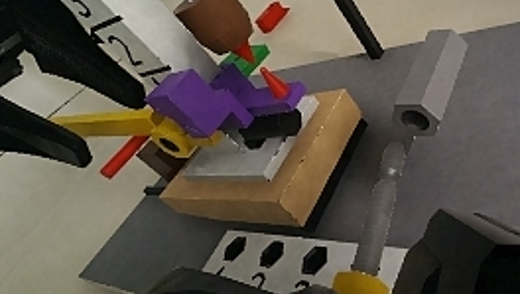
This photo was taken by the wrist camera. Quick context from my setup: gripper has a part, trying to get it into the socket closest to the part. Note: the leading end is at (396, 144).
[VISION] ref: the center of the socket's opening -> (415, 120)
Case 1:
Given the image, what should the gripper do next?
Swing the part's tail end 7° to the left and 4° away from the viewer, pivoting on its leading end. Move the part 2 mm to the right and 3 mm toward the viewer. Then guide it straight in.
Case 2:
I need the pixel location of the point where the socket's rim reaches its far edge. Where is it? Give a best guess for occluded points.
(411, 128)
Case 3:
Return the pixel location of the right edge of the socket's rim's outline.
(428, 126)
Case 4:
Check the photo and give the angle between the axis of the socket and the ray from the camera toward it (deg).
53°
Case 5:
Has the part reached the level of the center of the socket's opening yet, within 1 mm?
No
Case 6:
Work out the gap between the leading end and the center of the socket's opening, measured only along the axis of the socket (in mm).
10 mm
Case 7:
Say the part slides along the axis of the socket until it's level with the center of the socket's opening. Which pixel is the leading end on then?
(406, 123)
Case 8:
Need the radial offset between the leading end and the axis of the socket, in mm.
4 mm
